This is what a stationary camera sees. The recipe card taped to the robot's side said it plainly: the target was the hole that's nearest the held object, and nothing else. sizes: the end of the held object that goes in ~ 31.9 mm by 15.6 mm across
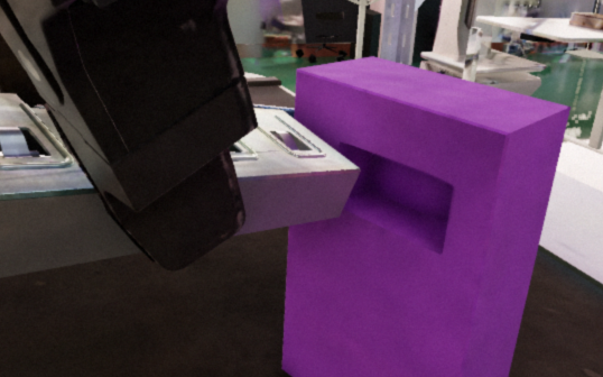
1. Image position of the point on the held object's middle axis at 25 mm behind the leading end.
(241, 166)
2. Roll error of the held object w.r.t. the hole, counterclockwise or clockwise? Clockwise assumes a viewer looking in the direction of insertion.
clockwise
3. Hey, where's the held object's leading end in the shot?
(312, 161)
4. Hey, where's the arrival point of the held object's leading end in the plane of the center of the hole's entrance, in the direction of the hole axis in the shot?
(317, 159)
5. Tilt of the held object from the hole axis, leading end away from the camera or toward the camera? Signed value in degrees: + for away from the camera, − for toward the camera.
8
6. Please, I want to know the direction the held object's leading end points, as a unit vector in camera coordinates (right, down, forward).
[0.60, -0.04, 0.80]
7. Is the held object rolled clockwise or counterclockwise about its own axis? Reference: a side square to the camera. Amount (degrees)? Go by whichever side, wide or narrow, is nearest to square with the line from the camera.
34° clockwise
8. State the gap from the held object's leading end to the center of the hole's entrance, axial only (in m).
0.0019
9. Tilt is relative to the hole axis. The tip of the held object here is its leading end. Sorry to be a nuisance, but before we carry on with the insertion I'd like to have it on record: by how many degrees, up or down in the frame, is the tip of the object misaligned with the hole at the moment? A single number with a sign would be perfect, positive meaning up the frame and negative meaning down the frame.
-9°
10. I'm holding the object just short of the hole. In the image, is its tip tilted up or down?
Down
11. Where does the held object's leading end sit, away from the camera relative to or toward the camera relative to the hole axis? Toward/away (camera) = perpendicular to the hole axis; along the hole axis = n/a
away
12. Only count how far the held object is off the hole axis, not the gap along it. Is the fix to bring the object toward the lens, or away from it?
Toward the lens, 19.4 mm.
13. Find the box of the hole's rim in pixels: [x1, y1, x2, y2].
[333, 139, 454, 256]
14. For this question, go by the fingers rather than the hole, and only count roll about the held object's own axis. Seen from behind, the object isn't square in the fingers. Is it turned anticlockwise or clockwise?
clockwise
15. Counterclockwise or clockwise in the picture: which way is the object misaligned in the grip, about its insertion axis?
clockwise
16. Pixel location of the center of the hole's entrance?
(388, 194)
